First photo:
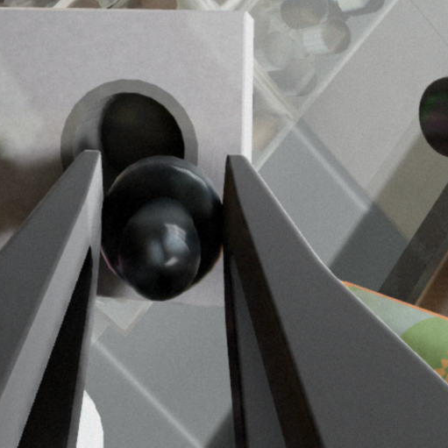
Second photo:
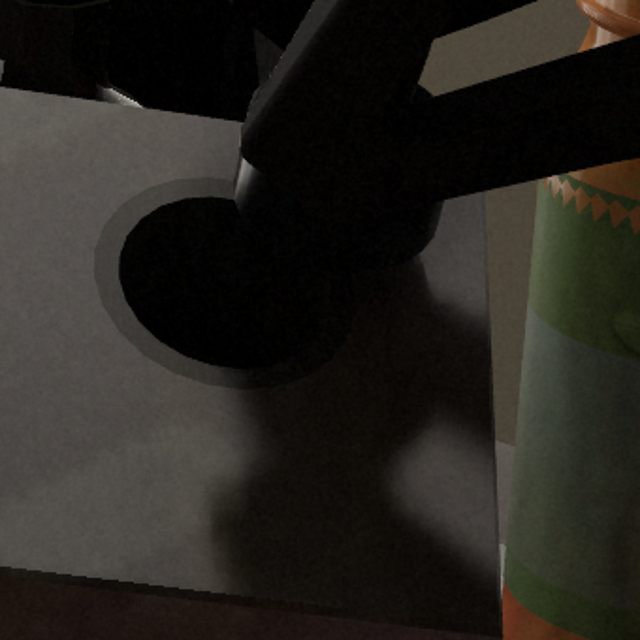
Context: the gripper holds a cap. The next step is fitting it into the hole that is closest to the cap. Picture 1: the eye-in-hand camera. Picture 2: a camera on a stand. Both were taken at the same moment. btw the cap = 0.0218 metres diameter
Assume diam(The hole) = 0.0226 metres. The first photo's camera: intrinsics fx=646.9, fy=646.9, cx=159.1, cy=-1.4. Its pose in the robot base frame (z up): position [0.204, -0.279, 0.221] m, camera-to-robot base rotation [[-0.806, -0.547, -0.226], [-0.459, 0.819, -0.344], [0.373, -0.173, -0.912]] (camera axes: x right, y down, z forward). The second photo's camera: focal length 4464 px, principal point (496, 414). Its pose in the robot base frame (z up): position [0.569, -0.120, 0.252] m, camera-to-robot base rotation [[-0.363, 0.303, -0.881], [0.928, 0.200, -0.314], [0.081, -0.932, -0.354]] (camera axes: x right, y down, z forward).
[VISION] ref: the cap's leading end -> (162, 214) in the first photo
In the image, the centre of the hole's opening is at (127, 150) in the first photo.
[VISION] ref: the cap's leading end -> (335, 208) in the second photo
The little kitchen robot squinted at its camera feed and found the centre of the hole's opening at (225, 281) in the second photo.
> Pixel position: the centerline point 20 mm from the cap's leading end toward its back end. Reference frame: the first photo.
(160, 240)
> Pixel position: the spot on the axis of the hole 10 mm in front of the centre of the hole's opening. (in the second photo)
(246, 222)
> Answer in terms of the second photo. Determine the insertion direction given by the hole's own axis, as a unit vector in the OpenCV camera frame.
[-0.26, 0.59, 0.77]
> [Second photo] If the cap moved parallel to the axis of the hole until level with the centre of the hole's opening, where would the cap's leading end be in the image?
(325, 235)
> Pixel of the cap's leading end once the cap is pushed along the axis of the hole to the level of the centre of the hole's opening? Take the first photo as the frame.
(167, 208)
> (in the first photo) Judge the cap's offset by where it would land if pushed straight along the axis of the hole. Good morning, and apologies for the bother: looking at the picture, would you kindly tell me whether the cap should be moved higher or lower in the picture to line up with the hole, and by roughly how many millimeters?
Higher, by 10.9 mm
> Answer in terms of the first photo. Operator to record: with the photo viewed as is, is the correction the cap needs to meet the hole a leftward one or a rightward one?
Leftward
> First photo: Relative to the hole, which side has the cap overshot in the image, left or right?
Right
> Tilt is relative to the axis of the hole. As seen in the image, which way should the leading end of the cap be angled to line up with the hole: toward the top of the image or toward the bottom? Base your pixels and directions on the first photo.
top
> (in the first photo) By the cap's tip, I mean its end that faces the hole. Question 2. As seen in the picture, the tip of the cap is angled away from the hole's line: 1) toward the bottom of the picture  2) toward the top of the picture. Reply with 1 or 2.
1
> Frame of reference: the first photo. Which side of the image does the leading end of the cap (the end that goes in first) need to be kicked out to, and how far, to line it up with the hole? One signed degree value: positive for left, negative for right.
-9°
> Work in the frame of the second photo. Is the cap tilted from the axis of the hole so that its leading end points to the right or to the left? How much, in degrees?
6° right
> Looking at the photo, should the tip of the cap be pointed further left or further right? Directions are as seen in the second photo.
It should be pointed further left.
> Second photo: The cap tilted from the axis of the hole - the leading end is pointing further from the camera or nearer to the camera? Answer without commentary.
Nearer
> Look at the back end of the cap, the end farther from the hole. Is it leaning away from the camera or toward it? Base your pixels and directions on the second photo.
Away
